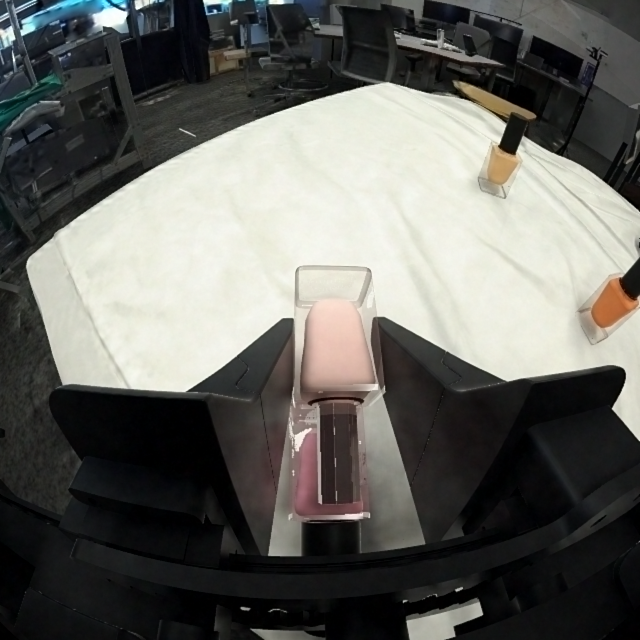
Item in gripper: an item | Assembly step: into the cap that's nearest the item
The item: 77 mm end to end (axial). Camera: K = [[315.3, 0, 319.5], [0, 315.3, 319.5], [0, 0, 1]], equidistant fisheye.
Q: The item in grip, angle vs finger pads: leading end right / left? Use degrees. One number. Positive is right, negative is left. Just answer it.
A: -1

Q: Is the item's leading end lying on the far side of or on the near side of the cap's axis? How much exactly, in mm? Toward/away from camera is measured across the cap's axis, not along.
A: Unclear from this view: probably between 7.0 mm to the near side and 16.0 mm to the far side. I'd look again from closer, or from another side.

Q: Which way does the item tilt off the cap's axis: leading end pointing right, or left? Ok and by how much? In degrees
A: 0°

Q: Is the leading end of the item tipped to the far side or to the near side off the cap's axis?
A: far side

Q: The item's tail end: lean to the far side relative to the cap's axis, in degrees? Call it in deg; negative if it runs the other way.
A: -7

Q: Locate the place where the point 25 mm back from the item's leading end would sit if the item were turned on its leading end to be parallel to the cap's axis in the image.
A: x=337, y=426

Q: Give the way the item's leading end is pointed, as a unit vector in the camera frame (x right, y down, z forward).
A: [0.02, 0.90, -0.44]

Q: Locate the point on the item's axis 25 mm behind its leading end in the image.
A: x=336, y=424

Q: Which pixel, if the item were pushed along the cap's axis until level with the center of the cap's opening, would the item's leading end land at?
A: x=339, y=519

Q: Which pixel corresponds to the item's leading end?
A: x=339, y=502

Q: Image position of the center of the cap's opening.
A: x=330, y=520

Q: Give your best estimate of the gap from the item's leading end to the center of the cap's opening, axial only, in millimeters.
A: 5.6
